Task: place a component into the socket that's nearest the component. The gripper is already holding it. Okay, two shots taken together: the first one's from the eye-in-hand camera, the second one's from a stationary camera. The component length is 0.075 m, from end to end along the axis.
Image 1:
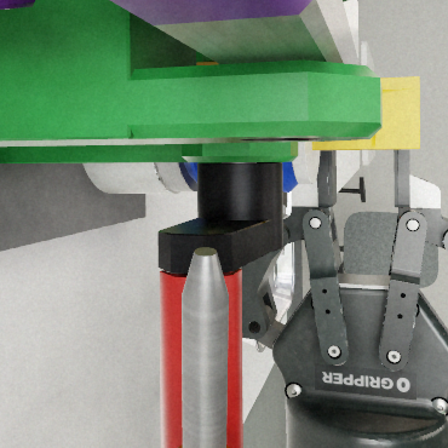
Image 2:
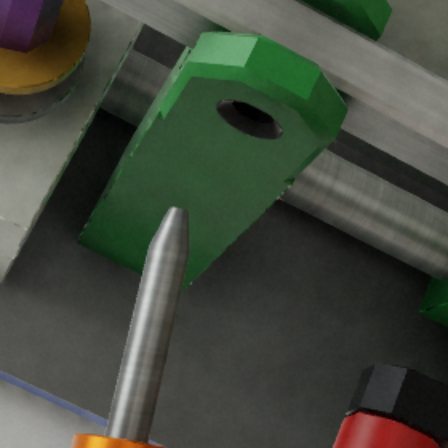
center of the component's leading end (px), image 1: (205, 251)
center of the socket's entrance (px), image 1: (281, 139)
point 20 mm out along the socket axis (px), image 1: (282, 300)
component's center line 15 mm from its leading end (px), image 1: (204, 358)
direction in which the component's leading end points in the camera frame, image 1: [0.01, -0.97, -0.25]
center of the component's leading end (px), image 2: (178, 210)
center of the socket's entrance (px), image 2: (249, 119)
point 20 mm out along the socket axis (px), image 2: (190, 239)
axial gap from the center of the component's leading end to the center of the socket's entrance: 13.9 mm
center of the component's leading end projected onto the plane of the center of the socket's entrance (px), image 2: (218, 130)
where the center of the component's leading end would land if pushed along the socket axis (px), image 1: (205, 139)
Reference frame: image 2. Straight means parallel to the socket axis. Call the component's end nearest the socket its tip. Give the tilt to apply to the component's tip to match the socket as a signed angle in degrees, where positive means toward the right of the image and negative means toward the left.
+14°
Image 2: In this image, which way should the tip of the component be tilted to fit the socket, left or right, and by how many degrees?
Right, 14 degrees
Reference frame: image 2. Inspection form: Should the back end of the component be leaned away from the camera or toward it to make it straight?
The back end should be leaned 6° toward the camera.
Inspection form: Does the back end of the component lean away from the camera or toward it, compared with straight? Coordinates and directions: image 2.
The back end leans 6° away from the camera.
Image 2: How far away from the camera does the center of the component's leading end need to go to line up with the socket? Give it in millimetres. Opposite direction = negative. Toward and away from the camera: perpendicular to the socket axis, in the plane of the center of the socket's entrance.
-8.9
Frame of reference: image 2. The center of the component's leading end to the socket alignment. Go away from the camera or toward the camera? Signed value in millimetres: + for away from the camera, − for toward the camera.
-8.9
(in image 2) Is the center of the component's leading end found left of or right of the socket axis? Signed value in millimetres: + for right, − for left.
-3.3
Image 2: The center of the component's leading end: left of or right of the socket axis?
left
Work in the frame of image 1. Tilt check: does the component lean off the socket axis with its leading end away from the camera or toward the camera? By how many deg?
toward, 15°
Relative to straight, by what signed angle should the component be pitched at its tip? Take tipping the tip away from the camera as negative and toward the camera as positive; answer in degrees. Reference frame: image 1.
-15°
